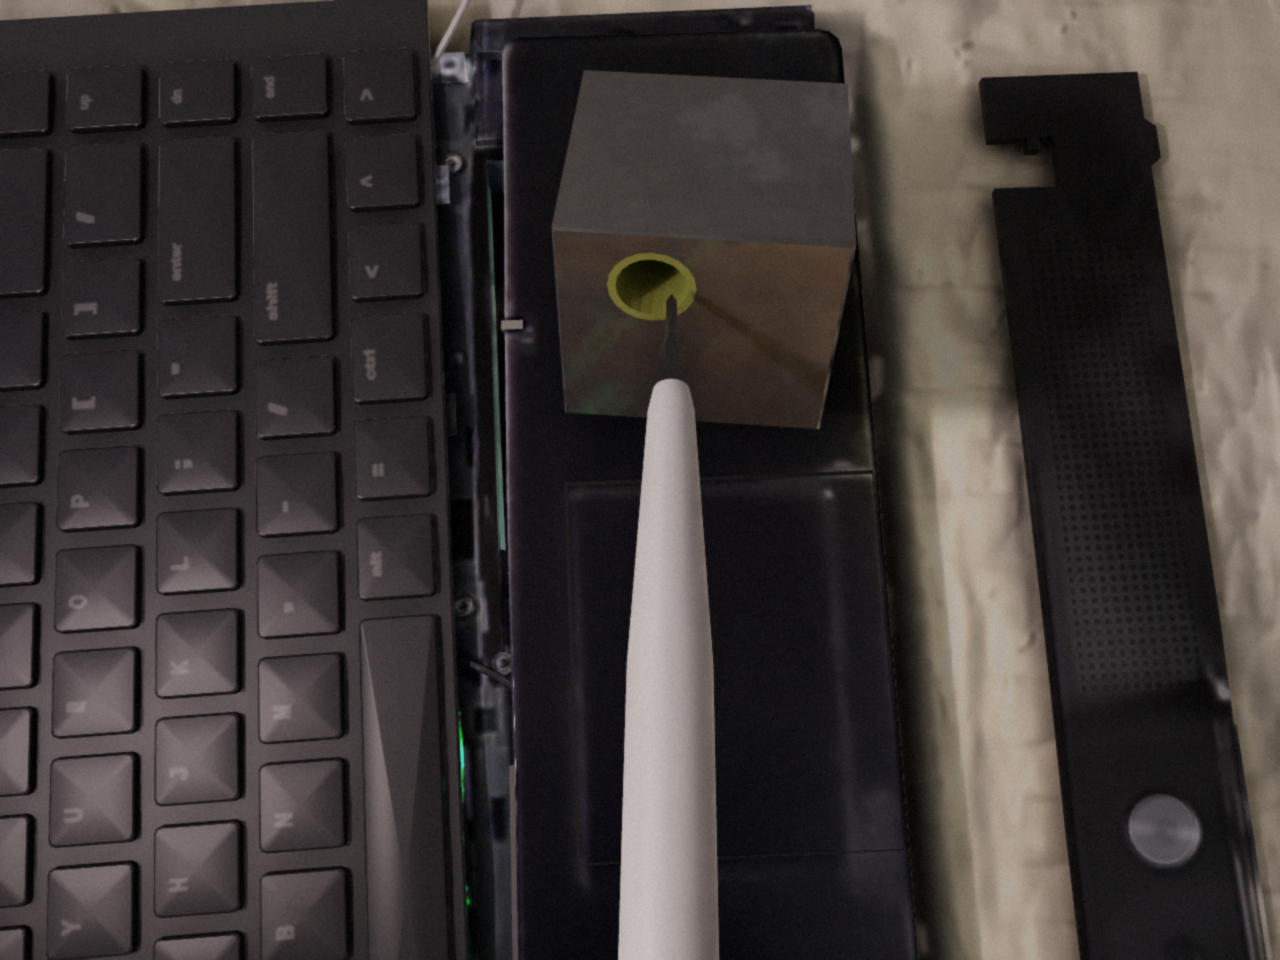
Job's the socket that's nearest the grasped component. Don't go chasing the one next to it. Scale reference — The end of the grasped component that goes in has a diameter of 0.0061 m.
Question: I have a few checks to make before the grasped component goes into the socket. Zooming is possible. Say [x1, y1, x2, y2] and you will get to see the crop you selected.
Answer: [550, 190, 780, 420]
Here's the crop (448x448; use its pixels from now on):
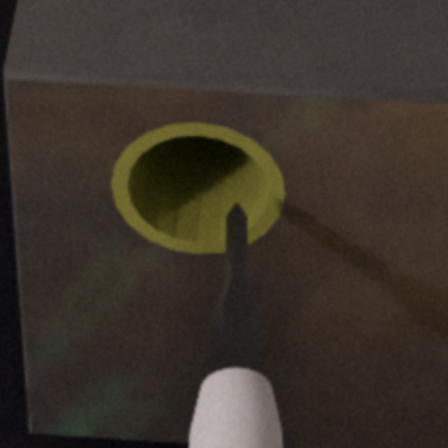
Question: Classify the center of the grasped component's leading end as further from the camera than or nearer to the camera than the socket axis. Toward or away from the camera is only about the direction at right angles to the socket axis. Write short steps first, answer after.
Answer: Leading end at (237, 201), socket at (197, 190)
Gap along the axis ≈ 2.8 mm
Pushed straight in, it lands at (239, 177)
Its miss has a component of 17.3 px nearer to the camera
Scale that way ≈ 9.51 px/mm
Offset = 17.3 / 9.51 = 1.8 mm
Final answer: Nearer
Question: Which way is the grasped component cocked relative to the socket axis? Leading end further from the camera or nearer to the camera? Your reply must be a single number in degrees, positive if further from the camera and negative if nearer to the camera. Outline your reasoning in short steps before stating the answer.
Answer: If it were straight, the grasped component would be seen about 42° from end-on
It's seen about 45° from end-on
Its rear end leans 45 - 42 = 3° further from the camera, so its leading end points nearer to the camera
Final answer: -3
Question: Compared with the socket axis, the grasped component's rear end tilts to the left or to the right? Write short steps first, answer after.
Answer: Leading end at (237, 201)
20 mm back along its center line: (235, 398)
If it were straight, that would be at (218, 389)
The difference has a component of 18.2 px to the right
At about 13.75 px/mm, that's 18.2 / 13.75 = 1.3 mm
Its rear end leans asin(1.3 / 20) = 4° that way, so its leading end points to the left
Final answer: Right
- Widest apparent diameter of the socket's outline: 141 px
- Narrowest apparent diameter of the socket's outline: 105 px
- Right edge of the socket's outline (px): (268, 197)
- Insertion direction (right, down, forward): [0.08, -0.78, 0.62]
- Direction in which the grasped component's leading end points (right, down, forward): [0.02, -0.81, 0.58]
